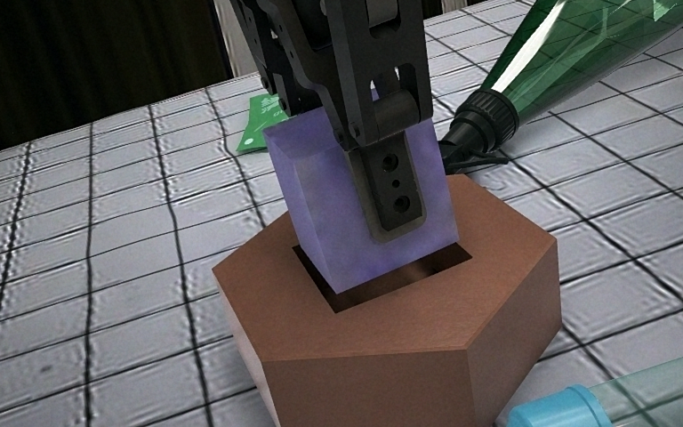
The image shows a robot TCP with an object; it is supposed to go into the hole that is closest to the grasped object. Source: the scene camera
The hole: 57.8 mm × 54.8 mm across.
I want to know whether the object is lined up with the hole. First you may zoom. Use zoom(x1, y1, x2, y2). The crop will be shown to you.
zoom(190, 80, 500, 390)
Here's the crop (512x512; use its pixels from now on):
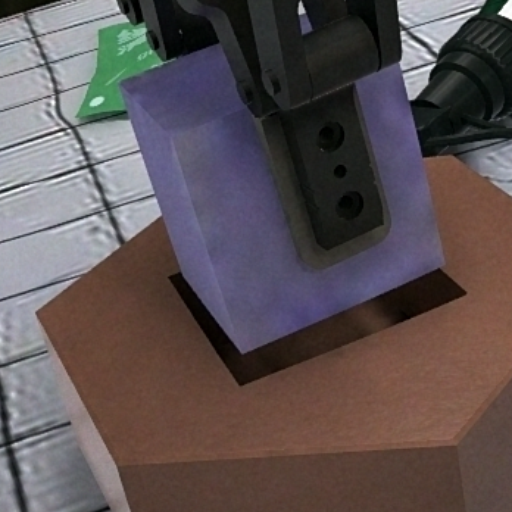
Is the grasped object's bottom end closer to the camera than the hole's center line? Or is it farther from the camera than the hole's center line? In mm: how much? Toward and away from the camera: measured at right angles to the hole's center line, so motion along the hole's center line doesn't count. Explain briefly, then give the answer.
Bottom at [304, 271], hole at [307, 286]
Gap along the axis ≈ 4.2 mm
Pushed straight in, it lands at [307, 285]
Its miss has a component of 0.3 px farther from the camera
Scale that way ≈ 2.24 px/mm
Offset = 0.3 / 2.24 = 0.1 mm
Answer: 0.1 mm farther
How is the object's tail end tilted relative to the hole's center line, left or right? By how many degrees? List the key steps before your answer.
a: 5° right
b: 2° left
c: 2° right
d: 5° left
Bottom at [304, 271]
10 mm back along its center line: [294, 235]
If it were straight, that would be at [297, 236]
The difference has a component of 3.3 px left
At about 4.24 px/mm, that's 3.3 / 4.24 = 0.8 mm
Its tail end leans asin(0.8 / 10) = 5° that way, so its bottom points right
Answer: d
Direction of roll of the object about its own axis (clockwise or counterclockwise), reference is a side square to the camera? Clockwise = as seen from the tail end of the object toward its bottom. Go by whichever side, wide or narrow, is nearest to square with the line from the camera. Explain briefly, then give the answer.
Across its bottom, its midline runs from [207, 313] to [398, 230]
Square to the camera, that would run from [202, 300] to [407, 241]
So it's rolled about 16° counterclockwise
Answer: Counterclockwise
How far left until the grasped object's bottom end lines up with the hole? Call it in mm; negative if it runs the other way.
0.0
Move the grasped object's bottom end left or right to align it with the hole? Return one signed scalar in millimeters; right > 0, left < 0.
0.0
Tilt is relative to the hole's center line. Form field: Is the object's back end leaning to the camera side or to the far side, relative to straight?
The back end leans 5° to the far side.
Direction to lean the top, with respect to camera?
Toward the camera.
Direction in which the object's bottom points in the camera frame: [0.26, 0.87, 0.41]
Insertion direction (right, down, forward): [0.19, 0.85, 0.49]
